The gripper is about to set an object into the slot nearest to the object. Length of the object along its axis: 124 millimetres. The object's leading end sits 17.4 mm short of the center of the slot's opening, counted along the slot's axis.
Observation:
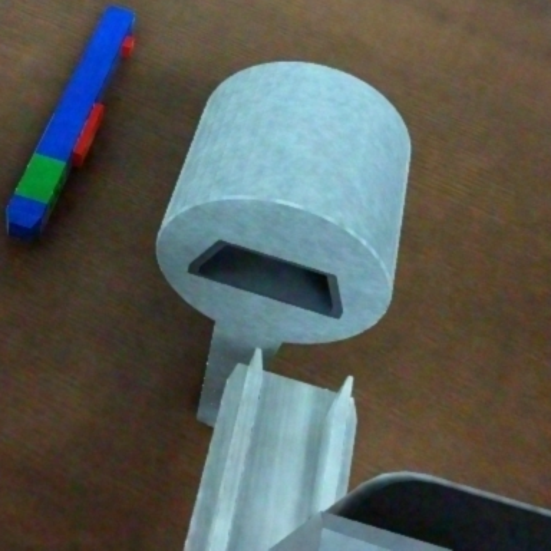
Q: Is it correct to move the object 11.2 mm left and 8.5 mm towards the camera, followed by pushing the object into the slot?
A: Yes. It's already straight, so go ahead.
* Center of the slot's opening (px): x=269, y=277
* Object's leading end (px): x=298, y=373
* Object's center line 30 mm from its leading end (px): x=273, y=506
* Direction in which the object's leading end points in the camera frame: [0.25, -0.71, 0.66]
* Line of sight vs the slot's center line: 56°
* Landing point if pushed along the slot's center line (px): x=312, y=308
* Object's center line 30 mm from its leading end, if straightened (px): x=271, y=505
